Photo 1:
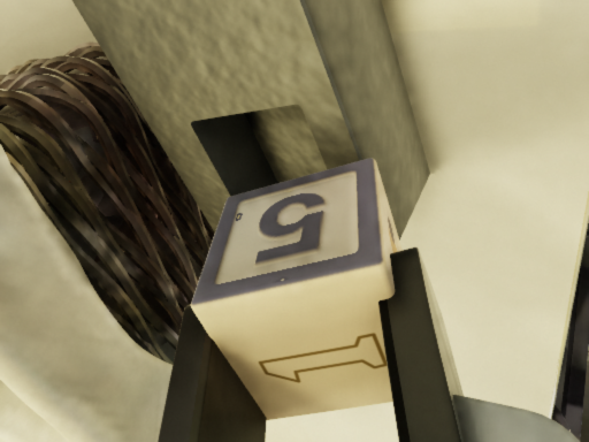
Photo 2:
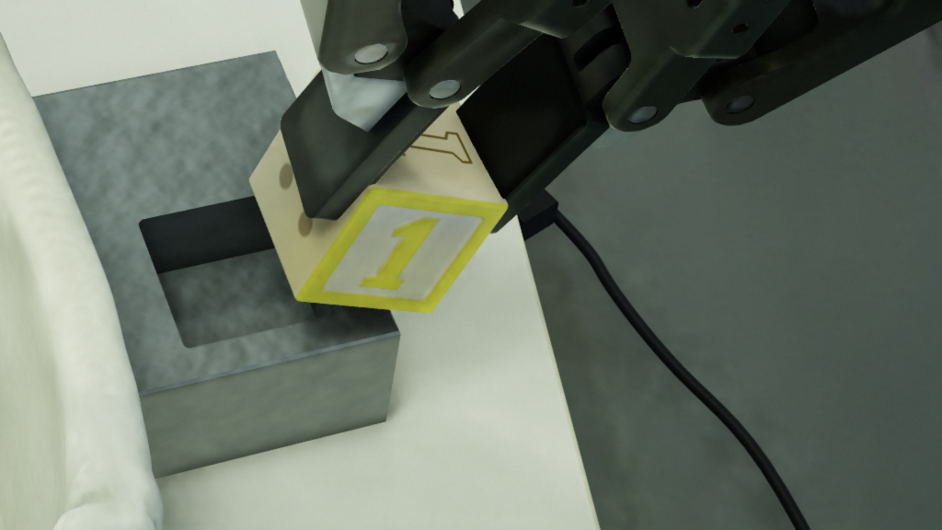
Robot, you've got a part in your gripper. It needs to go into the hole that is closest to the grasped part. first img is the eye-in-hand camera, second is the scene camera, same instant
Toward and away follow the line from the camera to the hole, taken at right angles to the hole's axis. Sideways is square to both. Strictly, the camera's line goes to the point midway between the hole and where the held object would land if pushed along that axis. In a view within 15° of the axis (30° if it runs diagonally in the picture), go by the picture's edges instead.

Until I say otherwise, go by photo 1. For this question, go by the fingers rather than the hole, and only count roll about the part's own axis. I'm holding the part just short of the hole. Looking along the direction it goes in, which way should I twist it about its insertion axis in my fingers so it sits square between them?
Counterclockwise
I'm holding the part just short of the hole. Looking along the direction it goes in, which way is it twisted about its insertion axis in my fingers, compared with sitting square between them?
Clockwise
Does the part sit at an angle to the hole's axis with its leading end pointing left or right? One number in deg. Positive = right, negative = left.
-14.7
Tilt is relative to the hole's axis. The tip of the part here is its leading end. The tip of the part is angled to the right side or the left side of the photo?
It is angled to the left side.
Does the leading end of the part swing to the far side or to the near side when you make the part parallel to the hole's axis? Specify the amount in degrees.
near side, 19.7°
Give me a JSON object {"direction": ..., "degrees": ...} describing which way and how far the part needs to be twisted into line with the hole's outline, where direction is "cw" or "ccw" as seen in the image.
{"direction": "ccw", "degrees": 1.9}
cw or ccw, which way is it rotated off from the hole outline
cw
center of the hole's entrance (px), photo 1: [269, 173]
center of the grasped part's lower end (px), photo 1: [321, 237]
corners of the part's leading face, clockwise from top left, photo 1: [225, 195], [374, 154], [410, 275], [279, 303]
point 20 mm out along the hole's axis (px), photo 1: [223, 231]
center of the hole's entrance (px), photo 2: [240, 266]
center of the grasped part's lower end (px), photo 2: [339, 248]
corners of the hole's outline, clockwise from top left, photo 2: [136, 220], [291, 187], [345, 312], [185, 349]
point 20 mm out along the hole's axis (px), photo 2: [245, 198]
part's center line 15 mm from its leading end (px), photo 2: [376, 192]
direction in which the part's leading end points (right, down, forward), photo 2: [-0.49, 0.67, 0.57]
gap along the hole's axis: 11.1 mm
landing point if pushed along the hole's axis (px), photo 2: [334, 284]
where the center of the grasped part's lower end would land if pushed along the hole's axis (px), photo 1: [342, 203]
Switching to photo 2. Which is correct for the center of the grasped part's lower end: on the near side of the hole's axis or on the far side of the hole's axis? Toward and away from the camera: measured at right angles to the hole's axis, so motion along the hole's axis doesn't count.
near side
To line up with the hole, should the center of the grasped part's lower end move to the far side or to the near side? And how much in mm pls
far side, 2.2 mm
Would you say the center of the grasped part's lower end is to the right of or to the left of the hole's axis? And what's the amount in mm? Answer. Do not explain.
right, 18.1 mm
